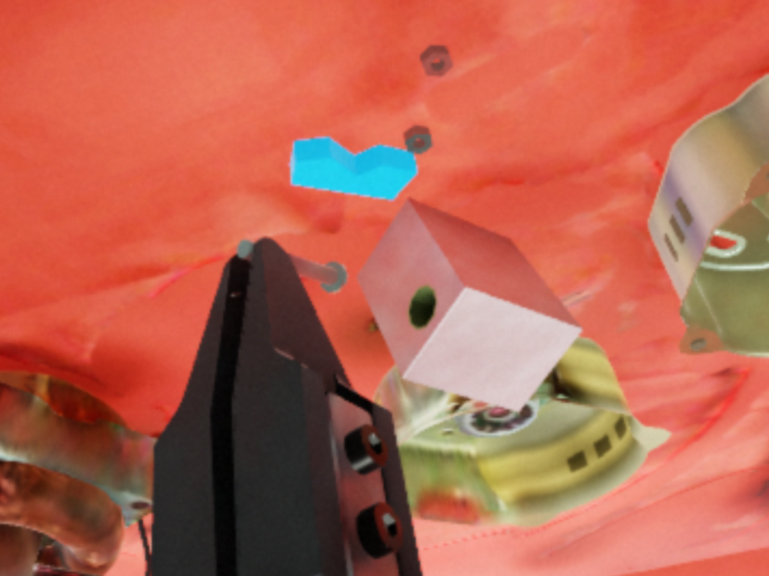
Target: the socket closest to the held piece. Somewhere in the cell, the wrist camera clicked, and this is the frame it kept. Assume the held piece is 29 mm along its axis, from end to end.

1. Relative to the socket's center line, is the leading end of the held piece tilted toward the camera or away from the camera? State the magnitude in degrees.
24 deg away
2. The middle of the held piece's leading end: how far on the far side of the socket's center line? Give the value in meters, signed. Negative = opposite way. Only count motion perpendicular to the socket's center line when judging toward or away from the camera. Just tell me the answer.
-0.003
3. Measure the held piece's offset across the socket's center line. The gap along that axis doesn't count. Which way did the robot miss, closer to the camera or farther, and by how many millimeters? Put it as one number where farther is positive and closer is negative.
-3 mm
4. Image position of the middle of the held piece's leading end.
(338, 279)
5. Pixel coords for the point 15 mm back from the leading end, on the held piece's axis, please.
(292, 264)
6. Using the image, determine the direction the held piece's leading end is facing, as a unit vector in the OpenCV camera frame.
[0.59, 0.32, 0.74]
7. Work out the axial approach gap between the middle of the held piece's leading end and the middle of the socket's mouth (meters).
0.023
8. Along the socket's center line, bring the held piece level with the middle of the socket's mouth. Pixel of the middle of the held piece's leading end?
(430, 309)
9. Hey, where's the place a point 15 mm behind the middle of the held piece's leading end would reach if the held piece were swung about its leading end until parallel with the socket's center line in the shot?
(274, 257)
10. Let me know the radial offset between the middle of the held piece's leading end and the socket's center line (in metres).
0.003
